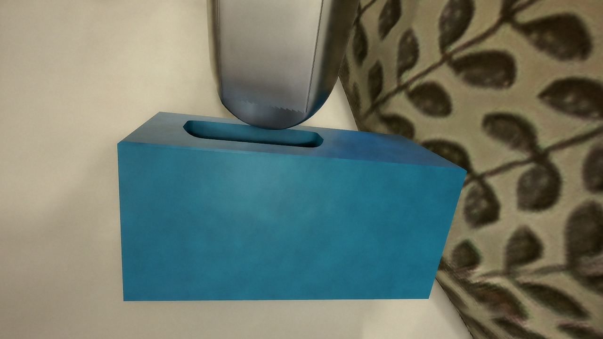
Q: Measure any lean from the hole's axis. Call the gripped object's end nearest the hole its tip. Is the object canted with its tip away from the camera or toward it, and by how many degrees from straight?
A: Tip away from the camera, 6°
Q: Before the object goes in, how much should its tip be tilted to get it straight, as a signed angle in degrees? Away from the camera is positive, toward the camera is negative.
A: -6°
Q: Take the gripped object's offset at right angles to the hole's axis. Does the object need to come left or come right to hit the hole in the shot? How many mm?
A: Left, 3 mm
